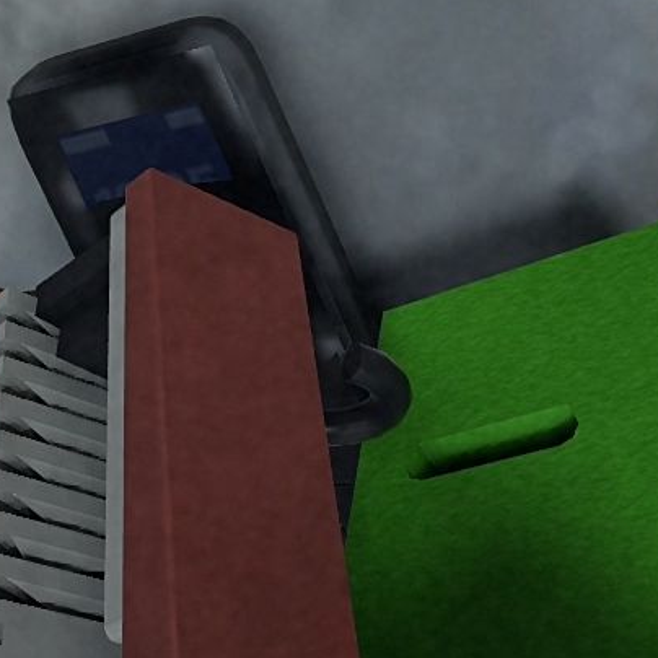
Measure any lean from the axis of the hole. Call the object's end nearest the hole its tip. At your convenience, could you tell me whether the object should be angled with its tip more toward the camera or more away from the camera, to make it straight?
Toward

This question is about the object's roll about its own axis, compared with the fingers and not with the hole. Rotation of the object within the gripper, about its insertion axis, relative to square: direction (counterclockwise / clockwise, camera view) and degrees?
clockwise, 2°

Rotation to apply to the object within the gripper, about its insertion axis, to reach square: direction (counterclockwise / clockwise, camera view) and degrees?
counterclockwise, 2°

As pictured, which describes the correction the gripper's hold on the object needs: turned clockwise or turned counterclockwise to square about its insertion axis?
It needs to be turned counterclockwise.

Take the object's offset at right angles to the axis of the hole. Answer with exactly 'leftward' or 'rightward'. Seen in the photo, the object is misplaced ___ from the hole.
leftward

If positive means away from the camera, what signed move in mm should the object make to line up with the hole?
-4.1 mm

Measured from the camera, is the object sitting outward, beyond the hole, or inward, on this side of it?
Outward

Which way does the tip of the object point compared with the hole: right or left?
Right

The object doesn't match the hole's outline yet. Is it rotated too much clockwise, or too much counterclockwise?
It's rotated too much clockwise.

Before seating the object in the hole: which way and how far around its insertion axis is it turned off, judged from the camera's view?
clockwise 4°
